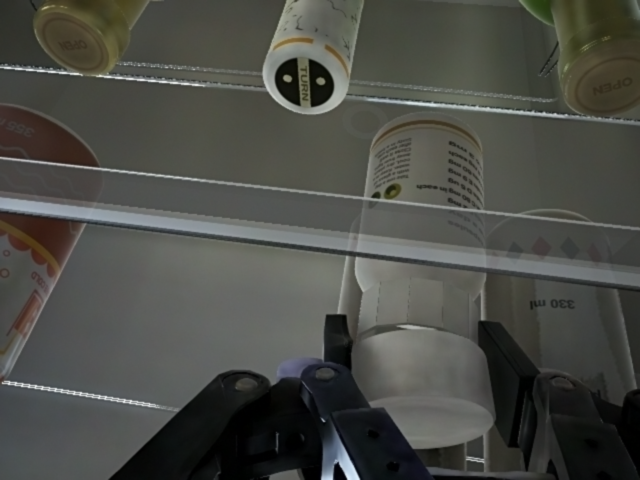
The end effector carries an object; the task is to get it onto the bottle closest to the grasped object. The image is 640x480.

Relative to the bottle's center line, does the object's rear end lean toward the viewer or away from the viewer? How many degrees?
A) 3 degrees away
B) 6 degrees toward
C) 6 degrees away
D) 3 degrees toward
B
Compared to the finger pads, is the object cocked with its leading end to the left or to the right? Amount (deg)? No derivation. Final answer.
1 degree right
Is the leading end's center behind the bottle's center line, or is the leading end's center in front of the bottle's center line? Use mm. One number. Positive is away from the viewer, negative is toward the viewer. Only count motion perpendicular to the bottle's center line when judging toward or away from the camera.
-0.1
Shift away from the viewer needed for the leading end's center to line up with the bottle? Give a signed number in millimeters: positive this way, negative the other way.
0.1
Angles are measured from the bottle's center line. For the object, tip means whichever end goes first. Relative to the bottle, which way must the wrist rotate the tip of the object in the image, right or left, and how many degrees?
Right, 8 degrees
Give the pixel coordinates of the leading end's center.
(412, 364)
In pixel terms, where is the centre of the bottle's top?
(414, 350)
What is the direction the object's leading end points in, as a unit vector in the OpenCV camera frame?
[0.04, -0.76, 0.65]
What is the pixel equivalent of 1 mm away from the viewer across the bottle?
1.2
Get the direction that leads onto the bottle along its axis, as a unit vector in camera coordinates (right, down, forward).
[0.16, -0.83, 0.54]
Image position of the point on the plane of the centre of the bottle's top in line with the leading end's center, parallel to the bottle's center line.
(413, 349)
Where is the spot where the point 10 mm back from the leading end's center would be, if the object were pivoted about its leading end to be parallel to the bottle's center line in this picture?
(410, 396)
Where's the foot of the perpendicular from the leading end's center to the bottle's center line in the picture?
(413, 365)
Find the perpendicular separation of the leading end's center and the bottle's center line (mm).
0.4
